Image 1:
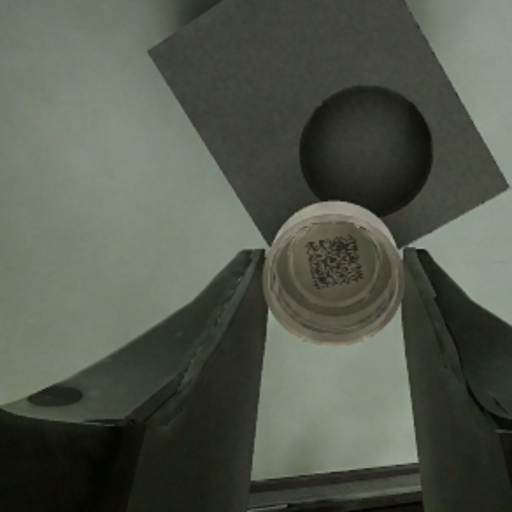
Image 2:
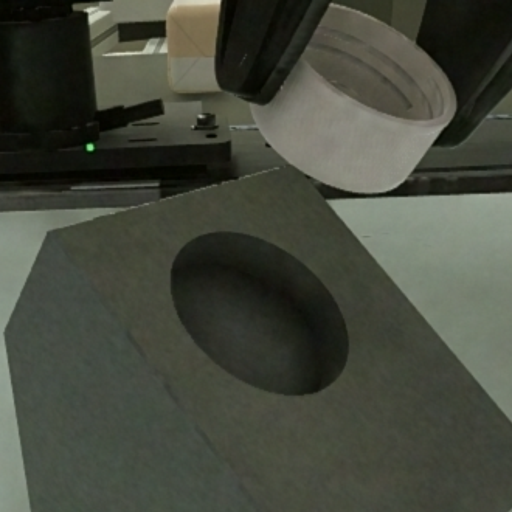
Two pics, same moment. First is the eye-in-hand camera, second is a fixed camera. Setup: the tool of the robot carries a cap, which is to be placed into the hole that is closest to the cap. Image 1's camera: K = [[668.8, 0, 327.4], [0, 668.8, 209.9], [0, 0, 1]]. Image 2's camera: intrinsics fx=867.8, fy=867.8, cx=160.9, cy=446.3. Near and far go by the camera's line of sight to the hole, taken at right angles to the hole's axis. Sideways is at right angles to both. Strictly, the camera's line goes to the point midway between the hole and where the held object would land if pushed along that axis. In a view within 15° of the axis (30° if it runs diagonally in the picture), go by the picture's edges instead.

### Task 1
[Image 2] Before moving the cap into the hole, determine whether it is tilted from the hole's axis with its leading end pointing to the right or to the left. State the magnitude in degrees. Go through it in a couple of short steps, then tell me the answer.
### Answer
Leading end at (327, 136)
10 mm back along its center line: (358, 83)
If it were straight, that would be at (362, 87)
The difference has a component of 5.6 px to the left
At about 6.41 px/mm, that's 5.6 / 6.41 = 0.9 mm
Its tail end leans asin(0.9 / 10) = 5° that way, so its leading end points to the right
So: 5 deg right
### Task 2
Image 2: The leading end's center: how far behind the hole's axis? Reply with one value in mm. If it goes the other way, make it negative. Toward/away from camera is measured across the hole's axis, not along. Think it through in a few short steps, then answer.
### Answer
Leading end at (327, 136), hole at (262, 309)
Gap along the axis ≈ 18.9 mm
Pushed straight in, it lands at (270, 216)
Its miss has a component of 78.6 px away from the viewer
Scale that way ≈ 3.57 px/mm
Offset = 78.6 / 3.57 = 22.0 mm
So: 22.0
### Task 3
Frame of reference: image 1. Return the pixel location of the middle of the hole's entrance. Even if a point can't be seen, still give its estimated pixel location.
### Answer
(365, 153)
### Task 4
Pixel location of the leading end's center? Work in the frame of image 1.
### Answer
(334, 260)
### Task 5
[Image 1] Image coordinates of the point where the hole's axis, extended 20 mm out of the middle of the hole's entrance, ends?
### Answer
(363, 163)
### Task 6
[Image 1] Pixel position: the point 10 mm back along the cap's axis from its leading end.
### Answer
(333, 275)
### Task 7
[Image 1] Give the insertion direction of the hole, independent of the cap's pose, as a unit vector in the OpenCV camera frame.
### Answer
[0.08, -0.19, 0.98]
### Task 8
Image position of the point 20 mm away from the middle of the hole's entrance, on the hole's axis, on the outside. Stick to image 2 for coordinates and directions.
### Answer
(328, 227)
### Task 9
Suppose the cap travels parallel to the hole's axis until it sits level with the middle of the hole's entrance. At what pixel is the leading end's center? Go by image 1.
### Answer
(339, 240)
